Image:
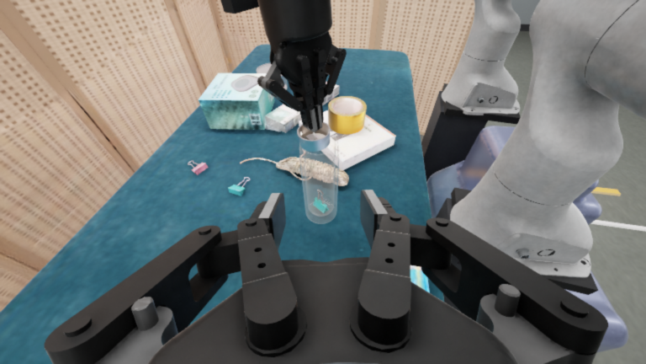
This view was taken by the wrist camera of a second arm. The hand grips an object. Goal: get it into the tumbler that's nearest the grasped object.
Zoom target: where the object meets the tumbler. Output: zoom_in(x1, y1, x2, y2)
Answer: zoom_in(270, 110, 370, 210)
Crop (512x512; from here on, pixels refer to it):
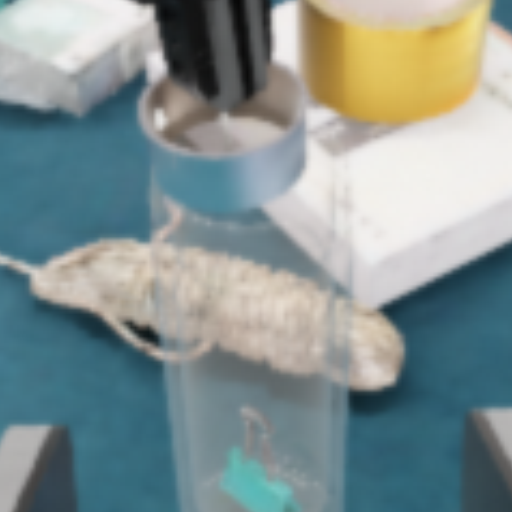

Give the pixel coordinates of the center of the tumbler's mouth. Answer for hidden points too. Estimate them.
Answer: [249, 164]

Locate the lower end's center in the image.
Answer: [230, 161]

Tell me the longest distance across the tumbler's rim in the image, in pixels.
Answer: 176

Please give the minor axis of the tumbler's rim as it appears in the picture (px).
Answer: 111

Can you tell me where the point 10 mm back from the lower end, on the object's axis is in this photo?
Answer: [227, 134]

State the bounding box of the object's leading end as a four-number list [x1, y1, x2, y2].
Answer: [153, 114, 307, 212]

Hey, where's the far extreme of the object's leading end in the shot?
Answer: [228, 114]

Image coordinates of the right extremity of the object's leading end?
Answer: [307, 154]

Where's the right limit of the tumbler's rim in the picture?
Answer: [338, 160]

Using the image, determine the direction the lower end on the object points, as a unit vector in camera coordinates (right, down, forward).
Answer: [0.07, 0.68, 0.73]

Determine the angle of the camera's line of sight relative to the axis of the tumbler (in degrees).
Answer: 52

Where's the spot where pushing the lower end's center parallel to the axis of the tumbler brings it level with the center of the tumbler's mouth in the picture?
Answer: [230, 168]
